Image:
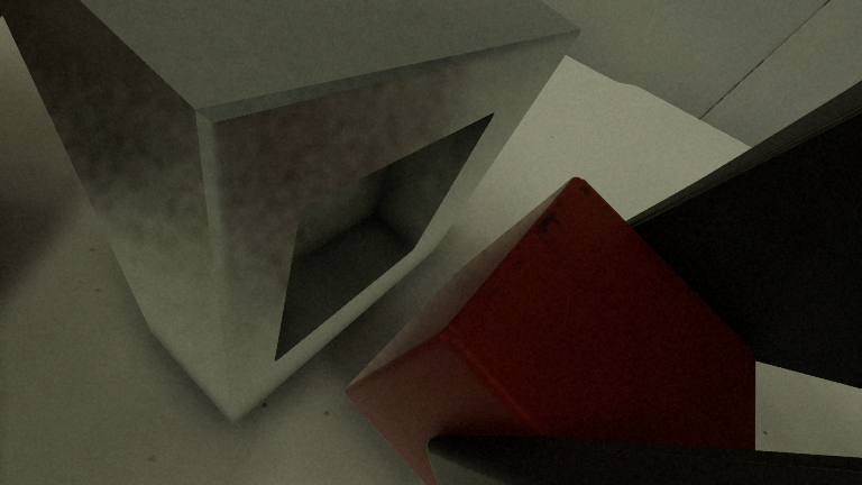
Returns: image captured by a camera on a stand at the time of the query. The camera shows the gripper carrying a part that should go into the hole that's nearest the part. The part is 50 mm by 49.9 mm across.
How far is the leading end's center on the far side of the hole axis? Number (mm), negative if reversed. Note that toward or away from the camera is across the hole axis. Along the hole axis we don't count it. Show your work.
Leading end at (454, 286), hole at (383, 238)
Gap along the axis ≈ 18.0 mm
Pushed straight in, it lands at (394, 232)
Its miss has a component of 3.4 px further from the camera
Scale that way ≈ 1.15 px/mm
Offset = 3.4 / 1.15 = 3.0 mm
Final answer: +3.0
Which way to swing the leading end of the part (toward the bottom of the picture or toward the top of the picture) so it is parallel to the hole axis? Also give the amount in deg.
5° down
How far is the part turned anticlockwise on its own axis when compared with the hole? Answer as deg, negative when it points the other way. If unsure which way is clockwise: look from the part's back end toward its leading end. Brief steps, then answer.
Across its leading end, its midline runs from (375, 371) to (506, 230)
Matched to the hole, that would run from (378, 369) to (502, 233)
So it's rolled about 4° anticlockwise
Final answer: +4
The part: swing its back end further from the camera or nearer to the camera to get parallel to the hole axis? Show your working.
If it were straight, the part would be seen about 89° from end-on
It's seen about 95° from end-on
Its back end leans 95 - 89 = 6° further from the camera, so its leading end points nearer to the camera
Final answer: nearer
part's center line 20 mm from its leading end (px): (519, 355)
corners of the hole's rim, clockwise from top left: (300, 208), (496, 111), (413, 249), (274, 363)
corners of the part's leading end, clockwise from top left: (459, 269), (579, 170), (442, 333), (340, 391)
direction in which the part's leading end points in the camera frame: [-0.68, -0.73, 0.05]
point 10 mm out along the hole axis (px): (417, 269)
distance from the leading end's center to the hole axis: 4.0 mm
